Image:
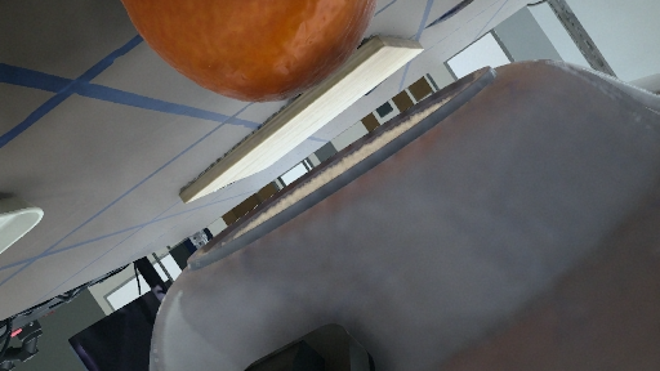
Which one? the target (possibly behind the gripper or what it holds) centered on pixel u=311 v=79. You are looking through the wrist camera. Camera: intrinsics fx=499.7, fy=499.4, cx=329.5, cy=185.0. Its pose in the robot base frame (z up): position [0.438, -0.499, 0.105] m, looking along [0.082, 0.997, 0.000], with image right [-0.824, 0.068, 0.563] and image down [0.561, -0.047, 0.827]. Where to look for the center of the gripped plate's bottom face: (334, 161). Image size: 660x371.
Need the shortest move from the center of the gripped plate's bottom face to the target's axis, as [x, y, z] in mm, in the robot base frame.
[-8.1, 0.8, 0.0]
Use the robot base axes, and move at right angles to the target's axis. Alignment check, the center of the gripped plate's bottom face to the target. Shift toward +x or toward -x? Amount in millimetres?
-x, 8.1 mm
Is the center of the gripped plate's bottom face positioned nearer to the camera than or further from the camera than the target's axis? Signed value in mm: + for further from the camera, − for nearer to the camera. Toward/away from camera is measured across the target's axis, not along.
-0.6
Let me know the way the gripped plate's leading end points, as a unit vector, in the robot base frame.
[-0.03, -0.08, -1.00]
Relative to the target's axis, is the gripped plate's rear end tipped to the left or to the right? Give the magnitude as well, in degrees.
left, 2 degrees
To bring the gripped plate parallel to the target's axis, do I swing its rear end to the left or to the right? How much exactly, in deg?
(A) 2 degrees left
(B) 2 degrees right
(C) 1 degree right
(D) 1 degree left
B
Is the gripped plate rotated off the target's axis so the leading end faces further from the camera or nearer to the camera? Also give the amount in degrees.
nearer, 5 degrees
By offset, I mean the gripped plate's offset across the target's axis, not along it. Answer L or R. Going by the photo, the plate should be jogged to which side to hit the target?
R
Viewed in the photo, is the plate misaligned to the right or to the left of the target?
Left
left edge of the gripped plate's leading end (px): (193, 252)
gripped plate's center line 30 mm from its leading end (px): (387, 243)
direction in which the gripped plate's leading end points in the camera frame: [-0.54, -0.84, -0.09]
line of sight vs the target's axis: 79 degrees
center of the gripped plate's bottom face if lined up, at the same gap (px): (356, 146)
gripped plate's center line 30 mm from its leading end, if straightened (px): (390, 243)
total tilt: 5 degrees
